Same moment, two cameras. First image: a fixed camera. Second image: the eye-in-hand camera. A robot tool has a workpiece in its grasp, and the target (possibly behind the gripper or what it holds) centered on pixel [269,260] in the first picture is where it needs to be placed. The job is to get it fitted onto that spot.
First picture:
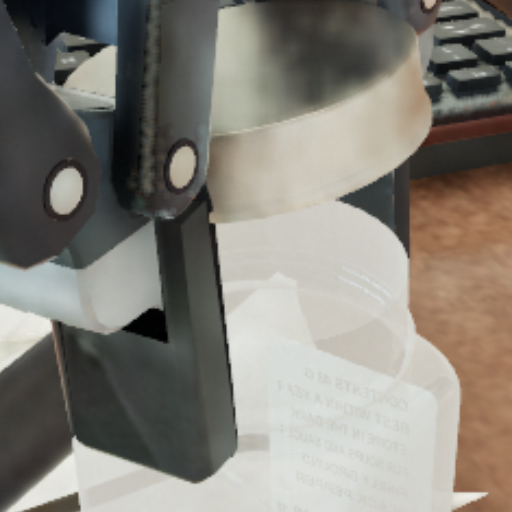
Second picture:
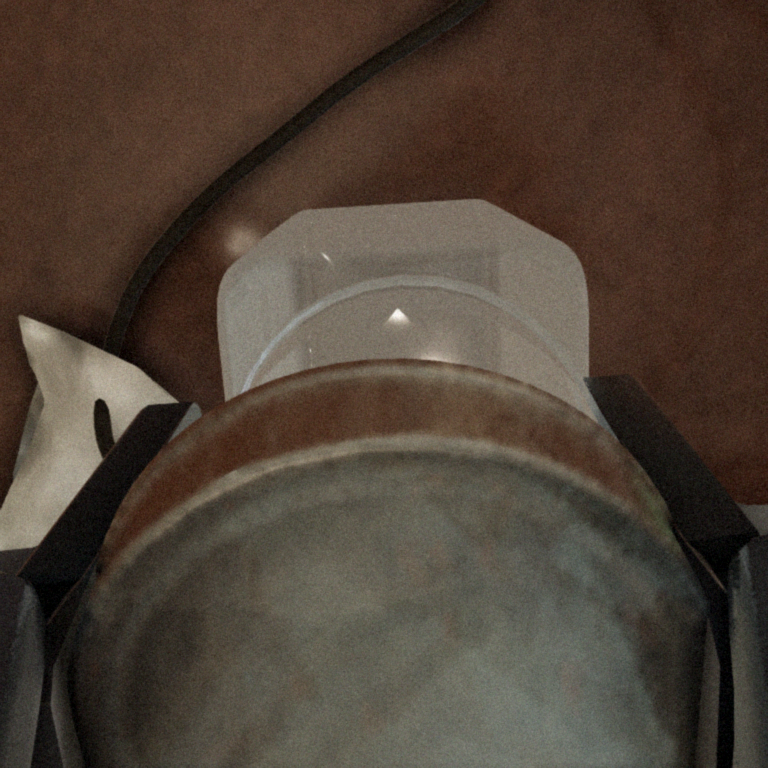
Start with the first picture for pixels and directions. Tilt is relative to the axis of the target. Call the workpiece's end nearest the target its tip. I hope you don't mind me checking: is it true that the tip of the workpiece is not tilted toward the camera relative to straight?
No
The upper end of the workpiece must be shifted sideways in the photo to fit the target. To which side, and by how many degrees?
Right, 10°
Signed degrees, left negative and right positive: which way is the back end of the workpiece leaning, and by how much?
-10°
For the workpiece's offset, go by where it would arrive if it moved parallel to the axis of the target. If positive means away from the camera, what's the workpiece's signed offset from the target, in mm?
+3.9 mm
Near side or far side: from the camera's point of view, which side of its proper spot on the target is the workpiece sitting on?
Far side
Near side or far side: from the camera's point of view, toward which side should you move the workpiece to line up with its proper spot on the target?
Near side
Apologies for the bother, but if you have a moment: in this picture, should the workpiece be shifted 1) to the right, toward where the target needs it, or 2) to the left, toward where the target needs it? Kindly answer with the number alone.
1
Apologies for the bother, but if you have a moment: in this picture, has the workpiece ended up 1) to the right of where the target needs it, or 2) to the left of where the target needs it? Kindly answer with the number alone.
2
